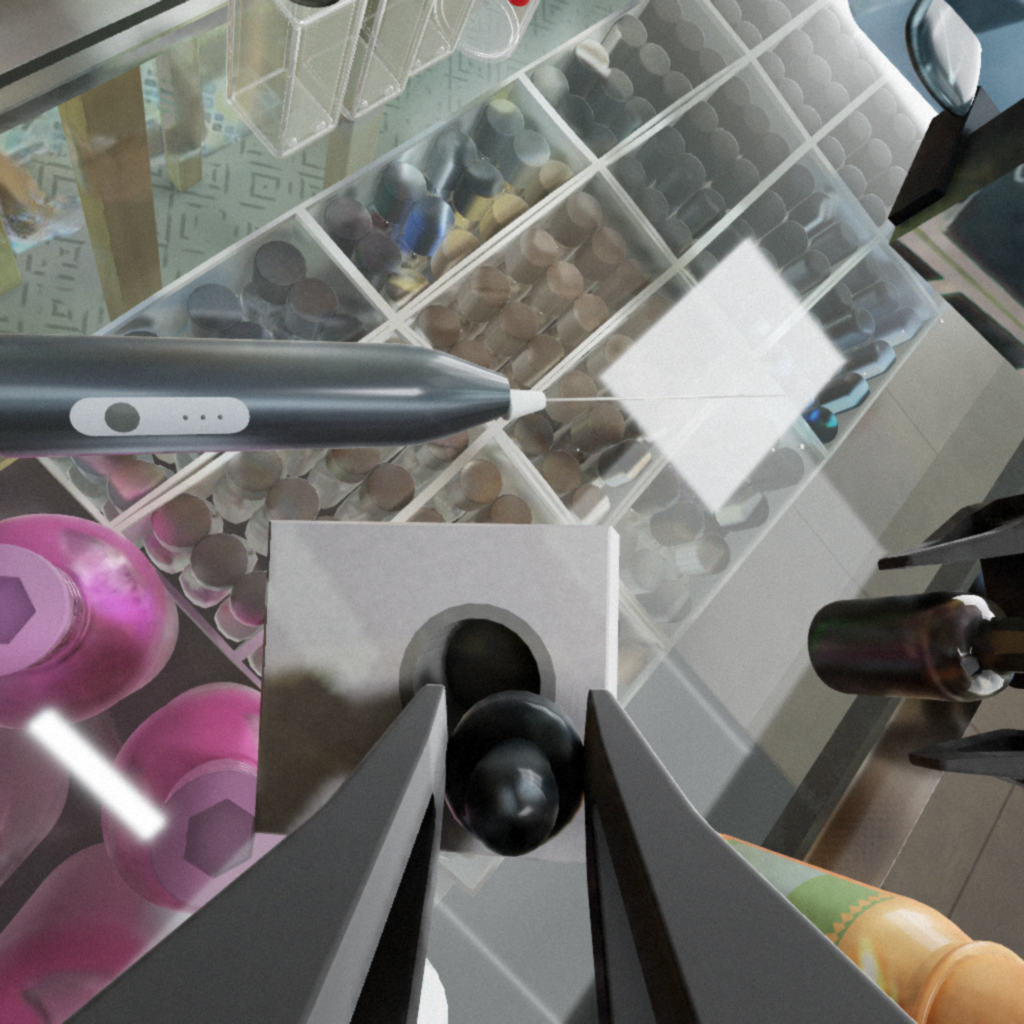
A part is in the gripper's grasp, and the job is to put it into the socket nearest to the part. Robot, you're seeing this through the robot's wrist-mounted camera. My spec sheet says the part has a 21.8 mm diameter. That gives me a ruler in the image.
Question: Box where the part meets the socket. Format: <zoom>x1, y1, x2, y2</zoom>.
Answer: <zoom>260, 524, 760, 1024</zoom>
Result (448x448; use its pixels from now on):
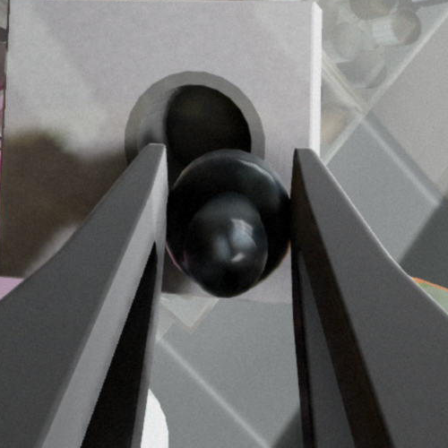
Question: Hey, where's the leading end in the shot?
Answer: (229, 209)
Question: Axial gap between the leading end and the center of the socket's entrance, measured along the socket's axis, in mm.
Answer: 4.7 mm
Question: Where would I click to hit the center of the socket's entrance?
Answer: (193, 143)
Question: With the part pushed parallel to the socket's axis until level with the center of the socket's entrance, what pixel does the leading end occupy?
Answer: (233, 203)
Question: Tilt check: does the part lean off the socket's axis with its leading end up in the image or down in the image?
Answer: Down
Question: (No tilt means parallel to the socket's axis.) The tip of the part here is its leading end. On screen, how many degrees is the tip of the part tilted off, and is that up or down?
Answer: 3°, down
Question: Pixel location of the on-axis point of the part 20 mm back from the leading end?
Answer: (226, 235)
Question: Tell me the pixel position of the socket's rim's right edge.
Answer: (251, 145)
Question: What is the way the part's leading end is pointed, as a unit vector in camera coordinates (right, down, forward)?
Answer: [0.02, 0.13, 0.99]
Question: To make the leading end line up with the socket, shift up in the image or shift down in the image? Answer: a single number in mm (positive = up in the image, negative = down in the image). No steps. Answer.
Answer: 10.9
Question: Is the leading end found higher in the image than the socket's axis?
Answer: No
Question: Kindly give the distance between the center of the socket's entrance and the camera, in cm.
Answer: 13.1 cm
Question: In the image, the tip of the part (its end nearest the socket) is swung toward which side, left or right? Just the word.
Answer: left
